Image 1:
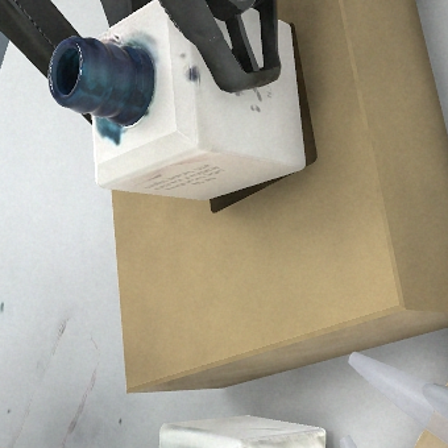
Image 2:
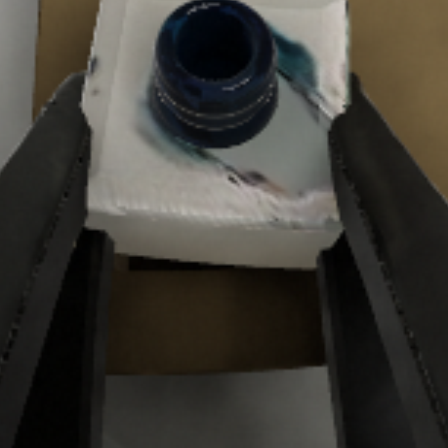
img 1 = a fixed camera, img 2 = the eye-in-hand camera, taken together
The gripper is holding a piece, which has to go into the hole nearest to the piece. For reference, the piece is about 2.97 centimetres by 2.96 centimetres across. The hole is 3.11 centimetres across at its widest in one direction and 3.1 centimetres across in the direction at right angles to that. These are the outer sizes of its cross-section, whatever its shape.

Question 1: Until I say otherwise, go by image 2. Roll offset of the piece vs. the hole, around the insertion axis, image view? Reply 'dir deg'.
cw 8
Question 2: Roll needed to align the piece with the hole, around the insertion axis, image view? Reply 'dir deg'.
ccw 8
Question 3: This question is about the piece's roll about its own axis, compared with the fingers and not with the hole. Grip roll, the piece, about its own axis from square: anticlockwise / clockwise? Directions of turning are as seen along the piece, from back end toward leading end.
clockwise
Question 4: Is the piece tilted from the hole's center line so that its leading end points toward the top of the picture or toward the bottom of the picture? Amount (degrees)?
5° down
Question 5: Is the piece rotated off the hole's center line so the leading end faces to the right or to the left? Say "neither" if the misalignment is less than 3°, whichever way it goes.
neither
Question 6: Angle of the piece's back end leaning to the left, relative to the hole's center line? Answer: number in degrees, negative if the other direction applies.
+1
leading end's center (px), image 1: (246, 117)
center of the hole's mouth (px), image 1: (251, 121)
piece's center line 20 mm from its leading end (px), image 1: (169, 97)
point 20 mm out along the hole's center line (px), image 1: (173, 95)
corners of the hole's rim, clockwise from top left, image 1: (195, 88), (293, 20), (318, 160), (211, 215)
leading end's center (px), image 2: (217, 165)
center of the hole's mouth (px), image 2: (220, 165)
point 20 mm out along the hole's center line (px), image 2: (223, 131)
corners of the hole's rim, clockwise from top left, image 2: (111, 69), (318, 62), (340, 260), (112, 271)
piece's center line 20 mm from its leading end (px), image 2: (216, 117)
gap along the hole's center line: 1.6 mm
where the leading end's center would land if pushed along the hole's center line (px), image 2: (217, 167)
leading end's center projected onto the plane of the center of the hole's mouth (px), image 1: (252, 118)
